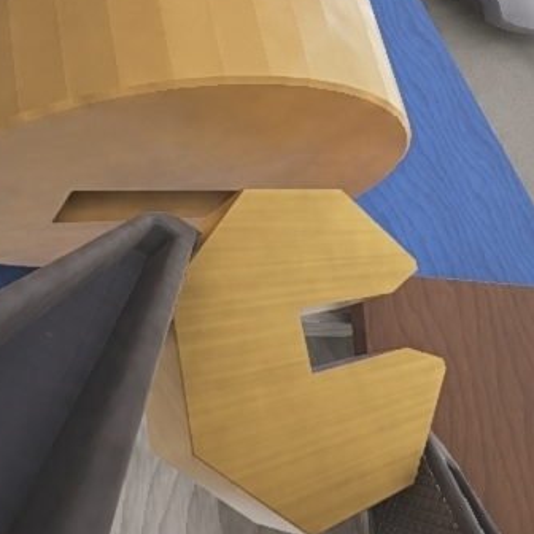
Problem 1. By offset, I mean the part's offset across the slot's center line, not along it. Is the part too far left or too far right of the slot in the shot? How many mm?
Right, 14.0 mm
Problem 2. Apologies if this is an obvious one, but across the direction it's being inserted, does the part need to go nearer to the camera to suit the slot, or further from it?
further
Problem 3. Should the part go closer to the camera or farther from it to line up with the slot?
Farther
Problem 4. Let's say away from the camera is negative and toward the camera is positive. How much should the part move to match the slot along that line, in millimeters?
-15.4 mm
